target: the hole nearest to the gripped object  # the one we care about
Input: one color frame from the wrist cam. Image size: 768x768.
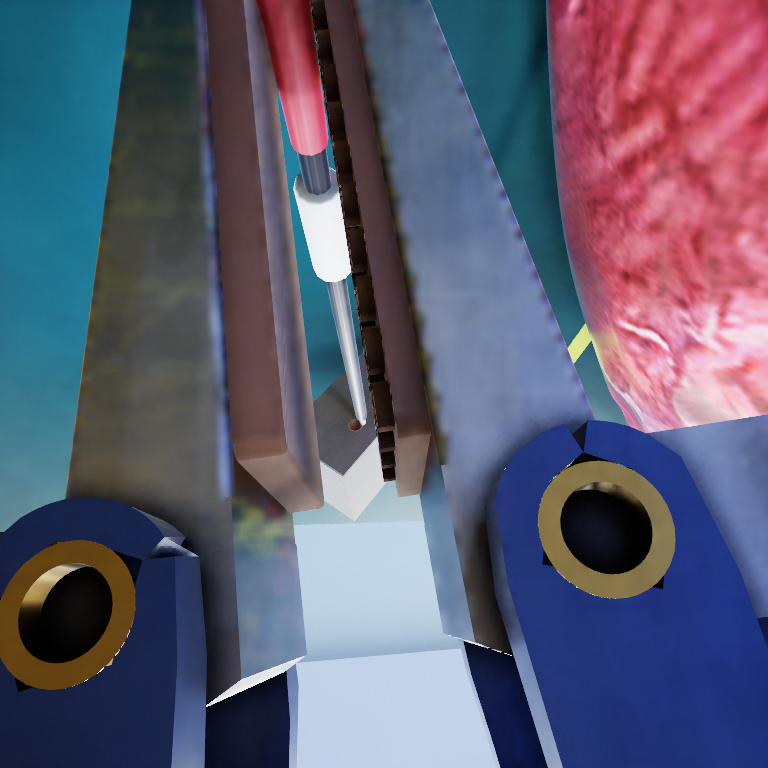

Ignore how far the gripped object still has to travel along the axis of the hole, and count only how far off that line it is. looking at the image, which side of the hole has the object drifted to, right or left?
right

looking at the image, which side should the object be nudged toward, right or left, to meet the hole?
left

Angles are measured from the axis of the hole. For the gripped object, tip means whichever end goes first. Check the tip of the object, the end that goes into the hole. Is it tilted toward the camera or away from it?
Away from it
